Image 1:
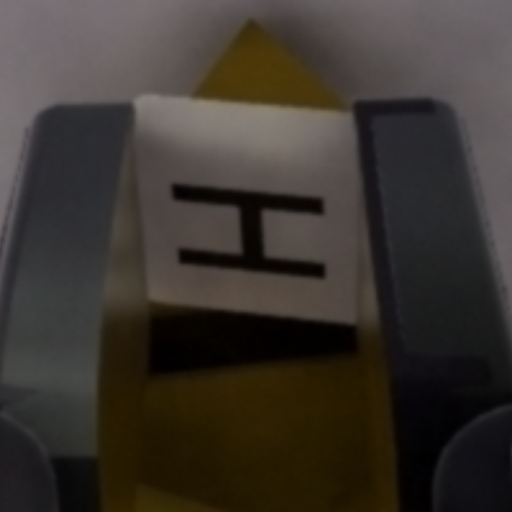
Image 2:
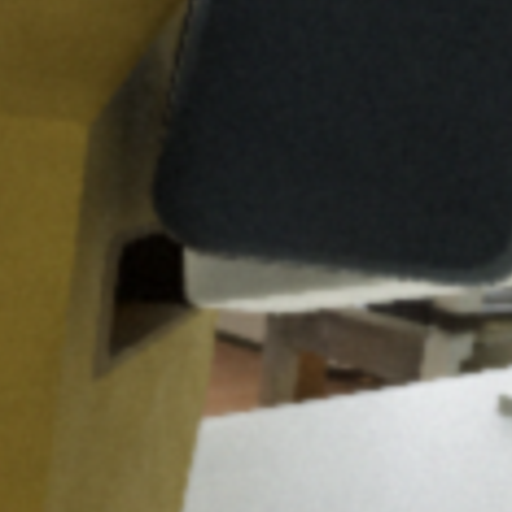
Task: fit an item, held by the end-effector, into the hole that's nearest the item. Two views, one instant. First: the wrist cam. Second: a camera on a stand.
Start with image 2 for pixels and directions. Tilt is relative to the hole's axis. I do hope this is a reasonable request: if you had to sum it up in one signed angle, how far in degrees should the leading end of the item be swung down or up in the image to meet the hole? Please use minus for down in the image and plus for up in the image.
+11°
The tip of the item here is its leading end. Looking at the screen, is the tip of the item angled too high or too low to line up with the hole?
Too low
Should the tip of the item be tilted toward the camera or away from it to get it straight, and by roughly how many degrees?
Toward the camera, 8°
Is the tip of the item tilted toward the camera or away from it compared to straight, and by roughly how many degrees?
Away from the camera, 8°
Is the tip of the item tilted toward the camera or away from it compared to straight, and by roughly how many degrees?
Away from the camera, 8°
